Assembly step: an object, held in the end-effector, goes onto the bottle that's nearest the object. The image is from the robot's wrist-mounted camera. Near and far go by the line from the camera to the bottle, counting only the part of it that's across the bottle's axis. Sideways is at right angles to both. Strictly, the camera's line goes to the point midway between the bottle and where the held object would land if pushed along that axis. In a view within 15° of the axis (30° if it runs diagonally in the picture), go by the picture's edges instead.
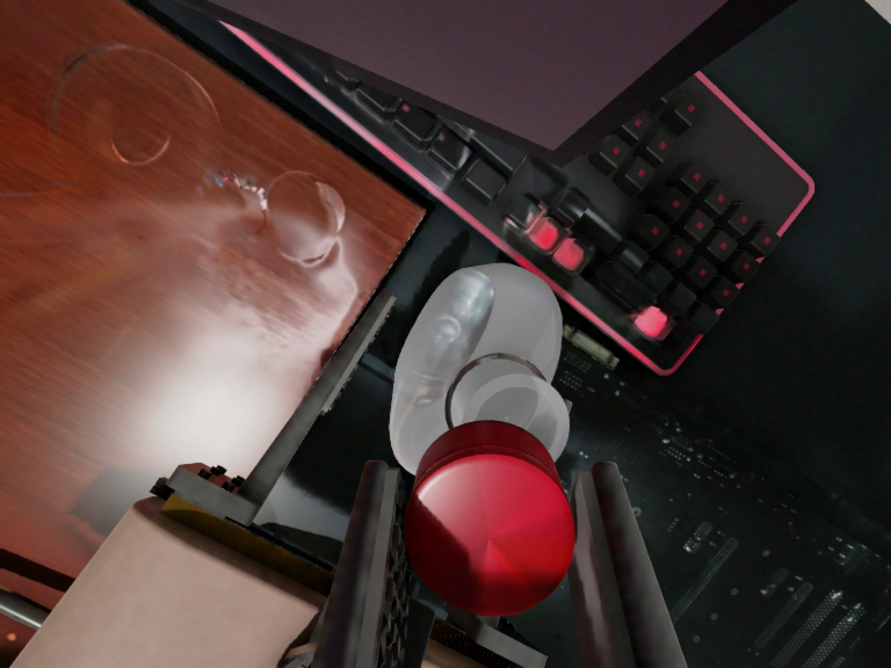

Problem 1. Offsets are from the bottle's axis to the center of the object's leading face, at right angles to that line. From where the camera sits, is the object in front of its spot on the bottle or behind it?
behind
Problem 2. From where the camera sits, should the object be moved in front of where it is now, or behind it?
in front
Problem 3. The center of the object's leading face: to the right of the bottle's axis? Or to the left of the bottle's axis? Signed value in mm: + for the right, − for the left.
-12.2
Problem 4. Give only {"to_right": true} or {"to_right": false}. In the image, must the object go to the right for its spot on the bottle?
{"to_right": true}
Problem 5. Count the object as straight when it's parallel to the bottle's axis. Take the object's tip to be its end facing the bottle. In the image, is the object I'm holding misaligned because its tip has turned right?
Yes
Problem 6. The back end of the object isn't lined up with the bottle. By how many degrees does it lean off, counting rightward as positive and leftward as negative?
-8°
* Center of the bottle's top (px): (515, 428)
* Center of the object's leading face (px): (487, 490)
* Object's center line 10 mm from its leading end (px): (488, 515)
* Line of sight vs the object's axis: 25 degrees
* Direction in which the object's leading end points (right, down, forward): [0.07, -0.12, 0.99]
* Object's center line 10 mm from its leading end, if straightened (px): (497, 514)
